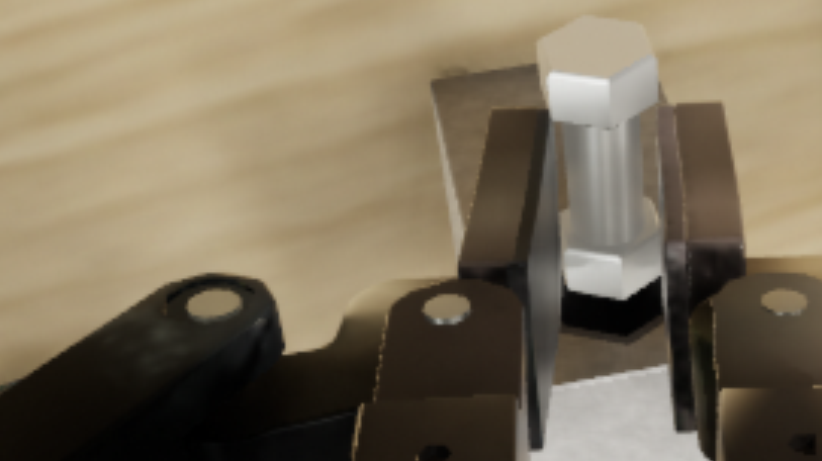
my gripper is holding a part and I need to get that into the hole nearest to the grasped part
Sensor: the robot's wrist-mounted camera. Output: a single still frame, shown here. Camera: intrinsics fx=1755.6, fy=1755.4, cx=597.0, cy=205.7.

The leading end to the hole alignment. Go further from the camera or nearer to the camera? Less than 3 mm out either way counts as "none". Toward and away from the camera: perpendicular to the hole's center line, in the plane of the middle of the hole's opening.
Further
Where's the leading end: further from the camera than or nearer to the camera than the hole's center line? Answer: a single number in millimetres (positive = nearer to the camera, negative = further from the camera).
6.7
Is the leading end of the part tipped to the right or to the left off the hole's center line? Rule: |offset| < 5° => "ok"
ok
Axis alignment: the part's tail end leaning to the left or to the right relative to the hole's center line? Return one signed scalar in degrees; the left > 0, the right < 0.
0
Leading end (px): (611, 266)
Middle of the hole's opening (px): (613, 294)
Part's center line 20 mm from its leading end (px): (601, 130)
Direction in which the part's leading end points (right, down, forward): [0.06, 0.77, 0.63]
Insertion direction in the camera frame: [0.06, 0.79, 0.62]
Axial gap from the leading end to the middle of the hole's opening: 10.2 mm
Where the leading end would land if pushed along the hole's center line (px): (616, 330)
